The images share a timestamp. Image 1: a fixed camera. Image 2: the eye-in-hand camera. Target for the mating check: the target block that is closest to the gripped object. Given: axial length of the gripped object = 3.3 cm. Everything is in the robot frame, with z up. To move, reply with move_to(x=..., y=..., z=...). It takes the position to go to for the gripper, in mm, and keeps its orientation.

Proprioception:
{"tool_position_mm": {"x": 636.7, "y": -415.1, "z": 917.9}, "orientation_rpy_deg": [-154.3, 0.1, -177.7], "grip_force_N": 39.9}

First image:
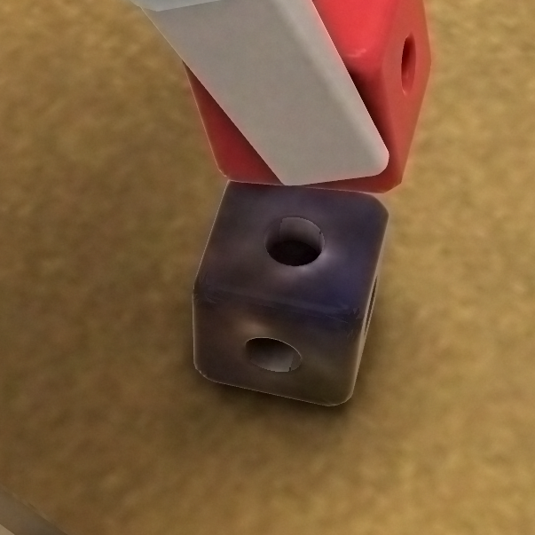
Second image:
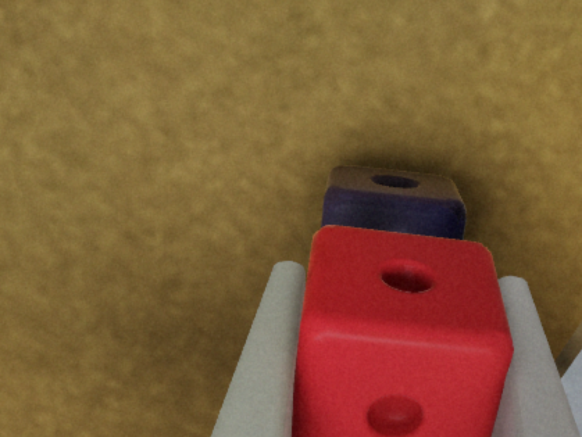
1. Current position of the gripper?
{"x": 636.7, "y": -415.1, "z": 917.9}
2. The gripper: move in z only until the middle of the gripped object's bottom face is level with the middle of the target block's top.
move_to(x=636.7, y=-415.1, z=882.1)
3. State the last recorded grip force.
39.9 N
